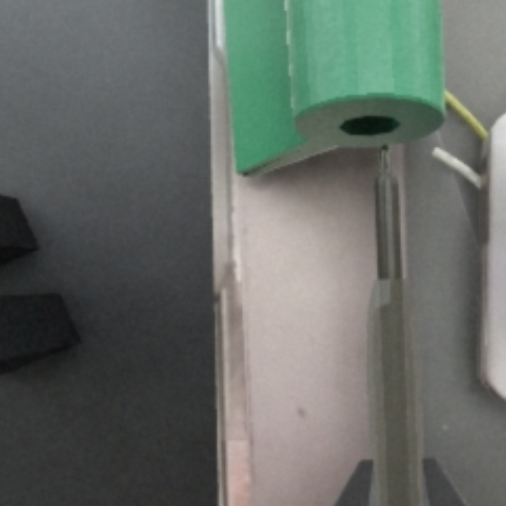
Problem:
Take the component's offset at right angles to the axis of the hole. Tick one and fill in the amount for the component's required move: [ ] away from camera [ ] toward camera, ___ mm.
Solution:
Toward camera, 3.4 mm

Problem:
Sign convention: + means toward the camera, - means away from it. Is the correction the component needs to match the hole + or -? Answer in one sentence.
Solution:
The correction is +.

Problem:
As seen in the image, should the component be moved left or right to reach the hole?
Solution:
Left
